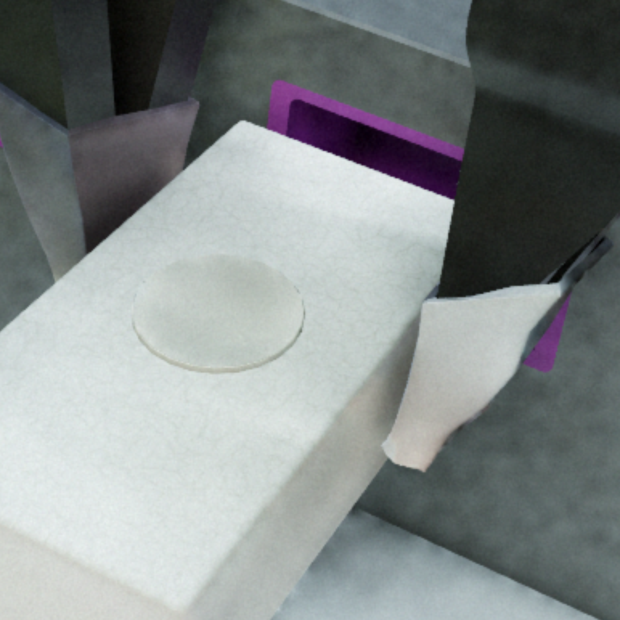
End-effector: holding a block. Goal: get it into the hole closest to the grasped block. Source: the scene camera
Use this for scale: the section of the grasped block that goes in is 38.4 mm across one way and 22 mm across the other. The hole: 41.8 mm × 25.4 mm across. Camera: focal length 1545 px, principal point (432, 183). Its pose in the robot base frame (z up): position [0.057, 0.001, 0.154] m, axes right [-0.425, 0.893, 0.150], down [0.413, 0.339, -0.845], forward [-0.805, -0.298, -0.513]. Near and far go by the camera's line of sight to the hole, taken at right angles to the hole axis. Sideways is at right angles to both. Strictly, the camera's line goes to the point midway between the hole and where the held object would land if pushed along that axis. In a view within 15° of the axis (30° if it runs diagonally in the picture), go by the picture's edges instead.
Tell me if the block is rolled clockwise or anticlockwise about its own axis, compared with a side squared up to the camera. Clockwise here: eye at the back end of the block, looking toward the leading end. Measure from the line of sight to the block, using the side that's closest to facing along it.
Anticlockwise

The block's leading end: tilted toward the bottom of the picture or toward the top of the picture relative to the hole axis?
Up

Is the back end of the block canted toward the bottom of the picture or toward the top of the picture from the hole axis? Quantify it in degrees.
3° down

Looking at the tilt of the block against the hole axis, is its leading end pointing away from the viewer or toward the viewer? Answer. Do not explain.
Toward

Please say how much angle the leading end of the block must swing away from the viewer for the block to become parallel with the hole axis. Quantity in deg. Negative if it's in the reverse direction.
5

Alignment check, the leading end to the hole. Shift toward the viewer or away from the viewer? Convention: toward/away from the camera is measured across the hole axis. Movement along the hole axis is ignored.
Toward

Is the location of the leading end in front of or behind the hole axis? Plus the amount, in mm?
2.2 mm behind

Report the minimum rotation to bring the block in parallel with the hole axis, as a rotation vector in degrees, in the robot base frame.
[0, -6, 0]

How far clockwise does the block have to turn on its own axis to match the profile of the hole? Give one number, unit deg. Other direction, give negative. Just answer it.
0

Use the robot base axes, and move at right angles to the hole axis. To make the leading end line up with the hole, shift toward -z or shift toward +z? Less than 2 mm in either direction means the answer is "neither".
neither

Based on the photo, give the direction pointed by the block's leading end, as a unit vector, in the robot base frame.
[-0.99, 0.00, 0.10]
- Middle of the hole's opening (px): (412, 226)
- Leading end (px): (359, 228)
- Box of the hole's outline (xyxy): [272, 96, 569, 356]
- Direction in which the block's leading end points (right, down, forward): [0.44, -0.50, 0.75]
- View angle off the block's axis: 45°
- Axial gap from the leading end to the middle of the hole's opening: 5.8 mm
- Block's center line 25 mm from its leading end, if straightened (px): (264, 317)
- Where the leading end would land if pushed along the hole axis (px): (378, 210)
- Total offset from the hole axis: 5.3 mm
